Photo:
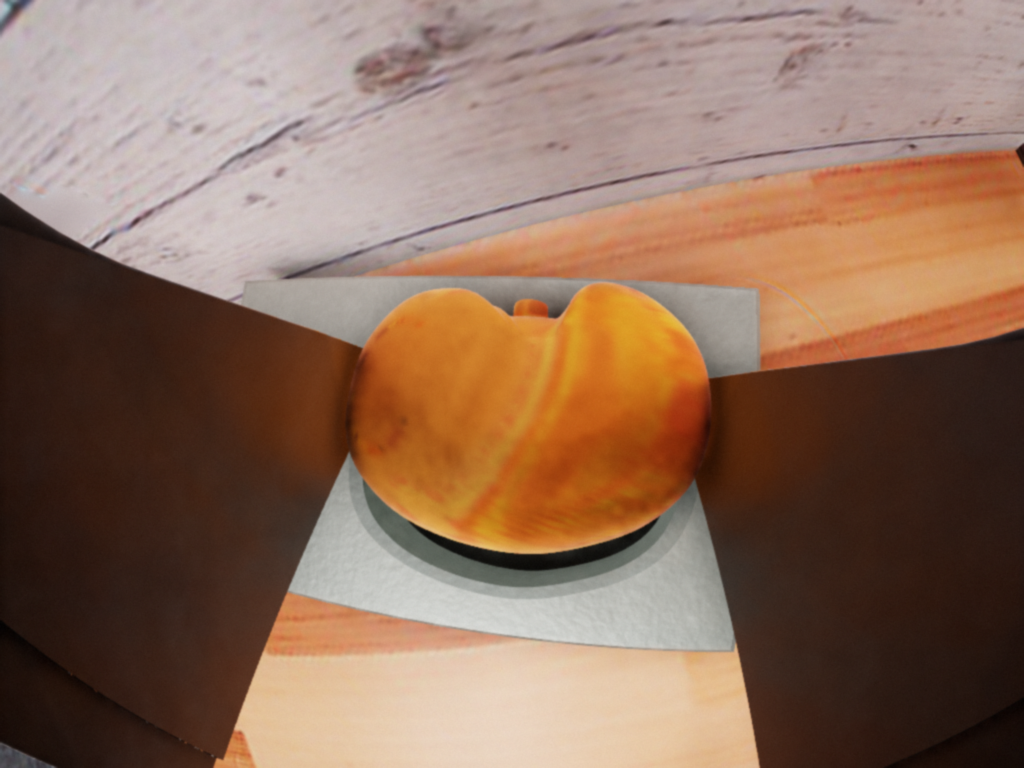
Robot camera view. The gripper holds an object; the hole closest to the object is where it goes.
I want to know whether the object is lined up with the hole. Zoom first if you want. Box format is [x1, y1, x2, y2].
[140, 148, 760, 768]
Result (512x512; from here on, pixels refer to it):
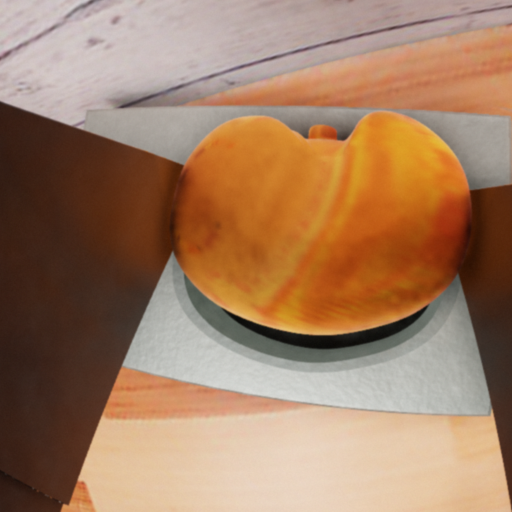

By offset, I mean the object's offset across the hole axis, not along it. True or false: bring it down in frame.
True

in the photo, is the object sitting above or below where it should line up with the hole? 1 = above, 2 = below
1

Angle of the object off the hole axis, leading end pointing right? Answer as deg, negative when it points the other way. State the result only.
-11

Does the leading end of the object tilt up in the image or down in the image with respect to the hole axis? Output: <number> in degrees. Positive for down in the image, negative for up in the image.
9
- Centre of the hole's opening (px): (309, 260)
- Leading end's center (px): (320, 227)
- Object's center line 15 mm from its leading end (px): (324, 211)
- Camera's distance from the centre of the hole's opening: 10.6 cm
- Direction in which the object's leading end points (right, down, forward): [-0.02, 0.28, 0.96]
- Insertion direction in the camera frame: [0.18, 0.12, 0.98]
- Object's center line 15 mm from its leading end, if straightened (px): (309, 223)
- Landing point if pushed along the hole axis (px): (325, 229)
